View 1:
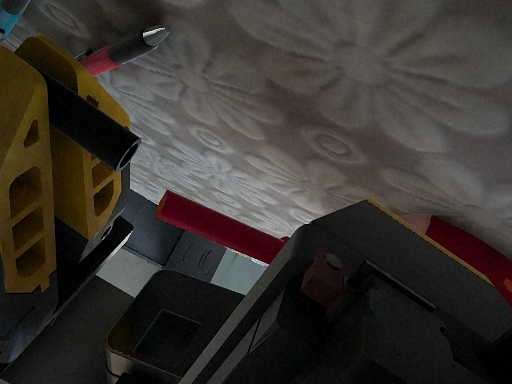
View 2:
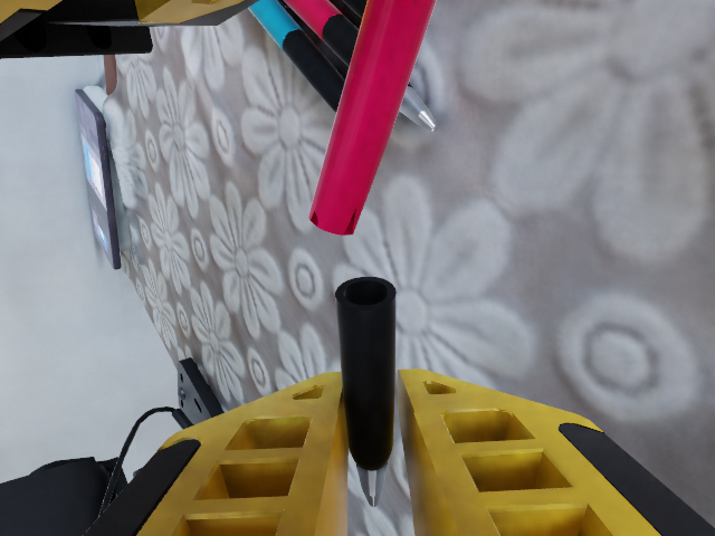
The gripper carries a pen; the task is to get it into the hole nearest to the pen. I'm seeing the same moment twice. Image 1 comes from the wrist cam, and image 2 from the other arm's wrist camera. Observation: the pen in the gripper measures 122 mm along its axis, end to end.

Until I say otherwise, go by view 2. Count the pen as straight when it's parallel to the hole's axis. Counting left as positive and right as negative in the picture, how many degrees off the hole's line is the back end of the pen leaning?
-19°
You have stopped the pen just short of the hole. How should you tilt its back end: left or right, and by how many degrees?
Left, 19°
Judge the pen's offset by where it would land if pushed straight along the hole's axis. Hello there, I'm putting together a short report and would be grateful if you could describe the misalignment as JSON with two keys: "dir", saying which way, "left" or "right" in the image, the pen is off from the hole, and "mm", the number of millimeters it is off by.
{"dir": "left", "mm": 4.6}
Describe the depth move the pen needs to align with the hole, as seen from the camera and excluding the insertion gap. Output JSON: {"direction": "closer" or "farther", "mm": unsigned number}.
{"direction": "farther", "mm": 2.6}
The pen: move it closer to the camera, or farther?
Farther
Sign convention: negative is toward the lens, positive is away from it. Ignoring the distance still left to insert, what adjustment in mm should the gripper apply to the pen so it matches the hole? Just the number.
2.6
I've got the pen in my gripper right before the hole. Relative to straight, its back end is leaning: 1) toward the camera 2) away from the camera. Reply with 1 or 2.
1
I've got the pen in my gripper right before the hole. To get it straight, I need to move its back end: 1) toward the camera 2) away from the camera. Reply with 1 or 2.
2
